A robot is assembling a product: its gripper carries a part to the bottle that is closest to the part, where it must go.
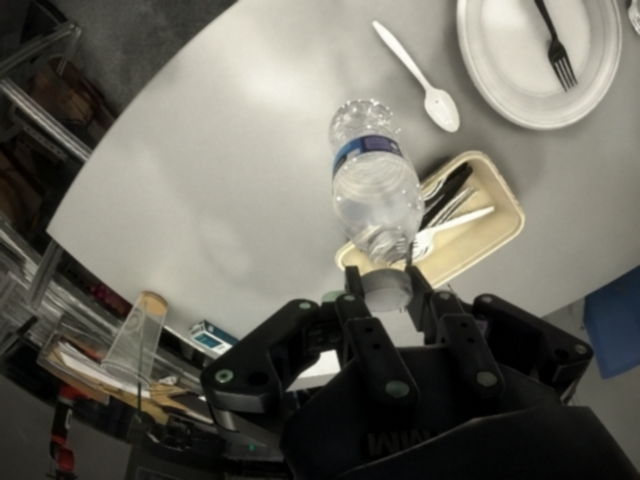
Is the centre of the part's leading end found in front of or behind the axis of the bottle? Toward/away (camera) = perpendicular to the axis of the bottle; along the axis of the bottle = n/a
behind
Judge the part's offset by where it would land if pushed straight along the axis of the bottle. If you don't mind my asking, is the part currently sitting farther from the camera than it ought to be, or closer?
farther
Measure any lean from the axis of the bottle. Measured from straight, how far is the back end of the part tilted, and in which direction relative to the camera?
11°, away from the camera
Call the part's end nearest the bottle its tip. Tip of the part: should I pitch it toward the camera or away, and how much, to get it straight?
Away, 11°
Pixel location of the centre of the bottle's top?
(389, 258)
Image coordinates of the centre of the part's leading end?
(383, 281)
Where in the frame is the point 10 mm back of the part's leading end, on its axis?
(385, 298)
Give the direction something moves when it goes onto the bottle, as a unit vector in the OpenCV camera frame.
[0.03, -0.67, 0.74]
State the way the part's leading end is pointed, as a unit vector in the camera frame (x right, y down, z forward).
[0.01, -0.80, 0.60]
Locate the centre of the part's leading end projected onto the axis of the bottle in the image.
(392, 272)
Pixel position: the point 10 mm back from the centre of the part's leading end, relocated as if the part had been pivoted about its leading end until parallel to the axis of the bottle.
(385, 296)
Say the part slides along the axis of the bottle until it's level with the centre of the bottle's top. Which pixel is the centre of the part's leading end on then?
(381, 267)
